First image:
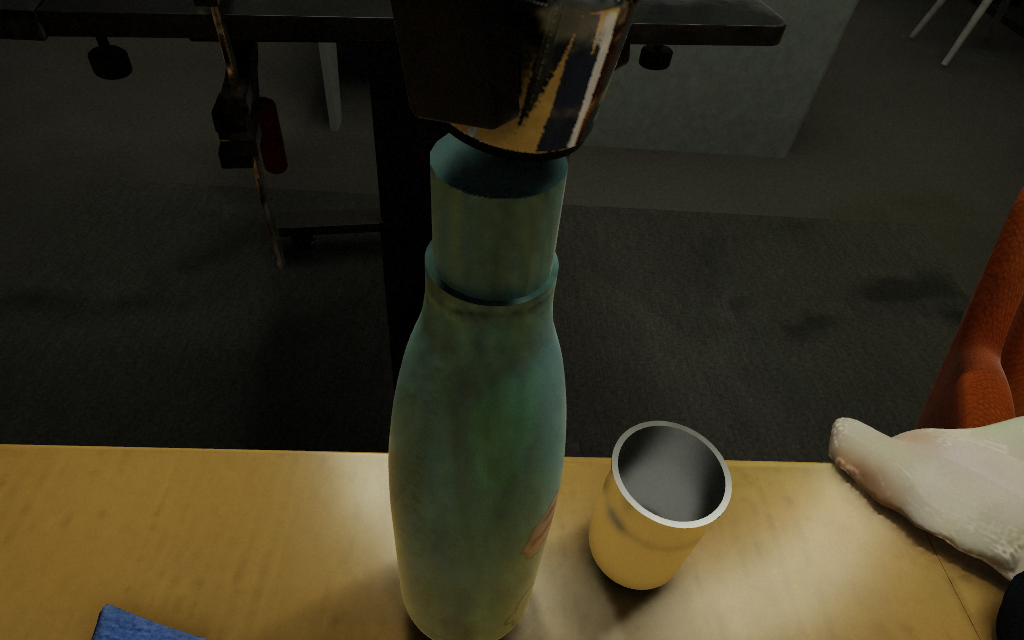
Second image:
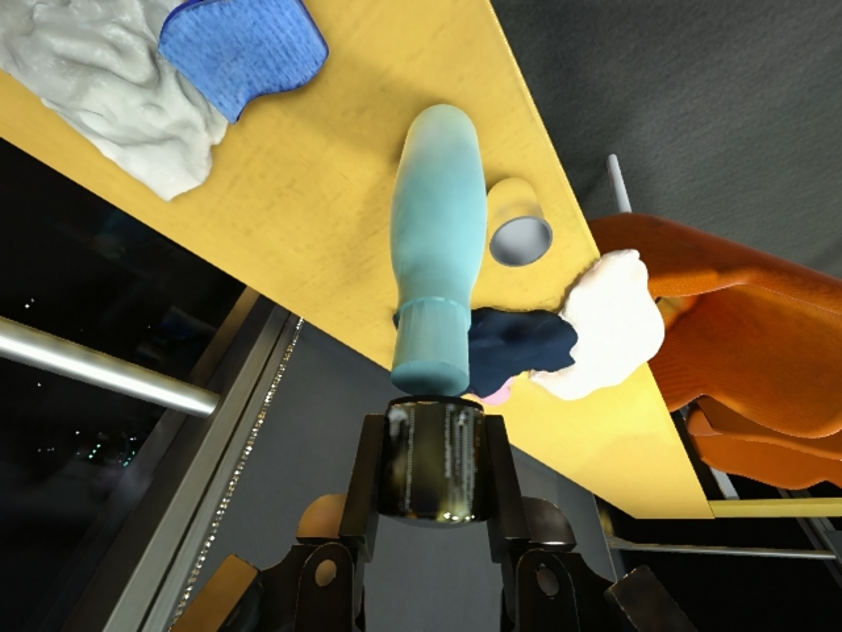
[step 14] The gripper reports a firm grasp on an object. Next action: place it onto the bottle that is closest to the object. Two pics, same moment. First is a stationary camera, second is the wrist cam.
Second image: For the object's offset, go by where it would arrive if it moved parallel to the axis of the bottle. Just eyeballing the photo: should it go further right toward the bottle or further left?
It should go further left.
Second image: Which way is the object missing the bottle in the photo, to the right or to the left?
It's missing it to the right.
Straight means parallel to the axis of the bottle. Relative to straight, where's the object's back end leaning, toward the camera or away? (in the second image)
It's leaning away from the camera.
